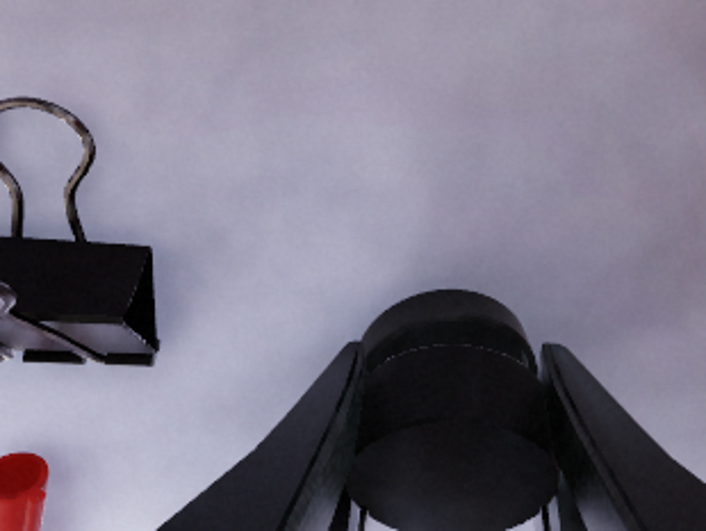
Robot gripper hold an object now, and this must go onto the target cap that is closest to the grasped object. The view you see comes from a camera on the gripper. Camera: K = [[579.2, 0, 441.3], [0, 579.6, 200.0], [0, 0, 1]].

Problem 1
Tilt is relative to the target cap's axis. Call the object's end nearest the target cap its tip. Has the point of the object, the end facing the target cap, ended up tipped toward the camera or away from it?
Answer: Toward the camera

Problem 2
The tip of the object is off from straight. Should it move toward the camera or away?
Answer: away

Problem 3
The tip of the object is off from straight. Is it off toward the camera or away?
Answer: toward

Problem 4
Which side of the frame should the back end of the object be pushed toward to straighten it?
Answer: Right
